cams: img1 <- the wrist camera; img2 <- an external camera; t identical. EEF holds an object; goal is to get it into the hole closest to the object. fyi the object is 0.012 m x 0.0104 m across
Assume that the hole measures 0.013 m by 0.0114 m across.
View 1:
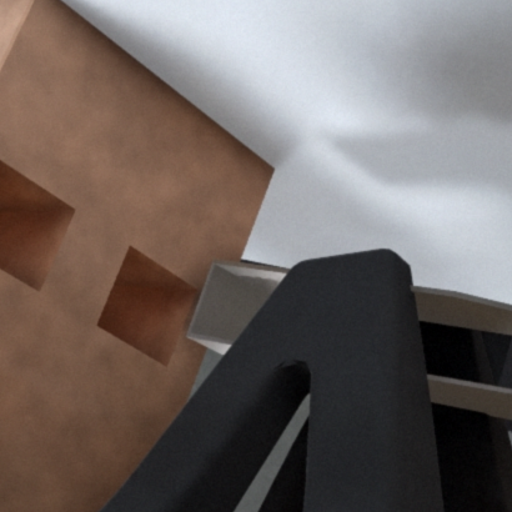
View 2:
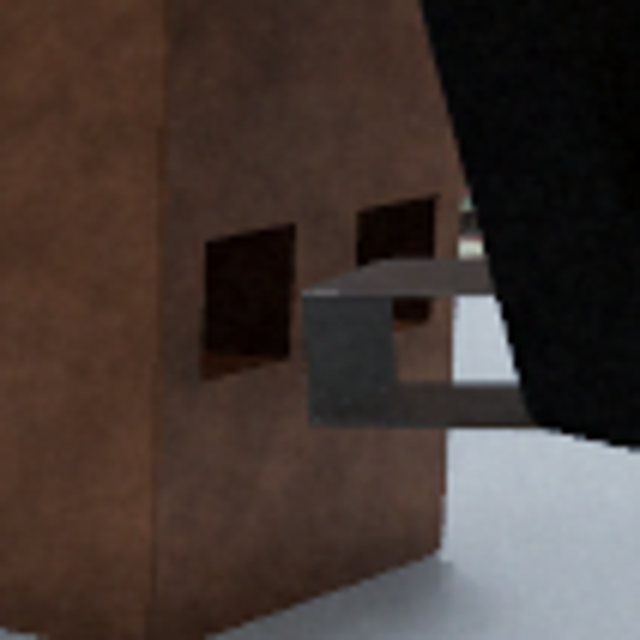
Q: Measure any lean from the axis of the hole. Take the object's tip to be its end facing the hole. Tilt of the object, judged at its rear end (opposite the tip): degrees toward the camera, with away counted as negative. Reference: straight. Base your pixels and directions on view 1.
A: 2°
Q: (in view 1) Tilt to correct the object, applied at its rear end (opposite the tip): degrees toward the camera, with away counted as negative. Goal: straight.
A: -2°
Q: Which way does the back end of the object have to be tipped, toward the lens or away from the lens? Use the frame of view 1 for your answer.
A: Away from the lens
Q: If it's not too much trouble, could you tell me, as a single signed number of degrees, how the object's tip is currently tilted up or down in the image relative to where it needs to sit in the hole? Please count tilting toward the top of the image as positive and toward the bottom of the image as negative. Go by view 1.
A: +4°
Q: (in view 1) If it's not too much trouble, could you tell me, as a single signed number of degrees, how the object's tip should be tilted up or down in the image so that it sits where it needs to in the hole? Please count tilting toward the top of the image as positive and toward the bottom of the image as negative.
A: -4°
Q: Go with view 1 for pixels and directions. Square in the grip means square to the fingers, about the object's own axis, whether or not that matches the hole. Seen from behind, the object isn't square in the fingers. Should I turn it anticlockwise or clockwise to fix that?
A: clockwise
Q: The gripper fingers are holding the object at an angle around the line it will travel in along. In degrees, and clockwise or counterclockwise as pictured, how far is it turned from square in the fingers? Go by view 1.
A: 7 degrees, counterclockwise
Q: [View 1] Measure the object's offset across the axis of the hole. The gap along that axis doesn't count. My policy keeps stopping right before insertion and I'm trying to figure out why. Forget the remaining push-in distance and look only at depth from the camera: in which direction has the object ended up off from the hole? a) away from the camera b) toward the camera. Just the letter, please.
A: a
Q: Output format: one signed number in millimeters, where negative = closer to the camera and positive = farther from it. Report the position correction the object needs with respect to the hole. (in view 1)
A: -5.3
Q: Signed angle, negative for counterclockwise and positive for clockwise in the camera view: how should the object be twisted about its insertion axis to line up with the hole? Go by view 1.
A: 5°
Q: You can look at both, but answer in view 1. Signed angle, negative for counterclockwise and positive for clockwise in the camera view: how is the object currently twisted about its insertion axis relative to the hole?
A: -5°
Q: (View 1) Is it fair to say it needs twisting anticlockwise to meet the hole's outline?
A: No
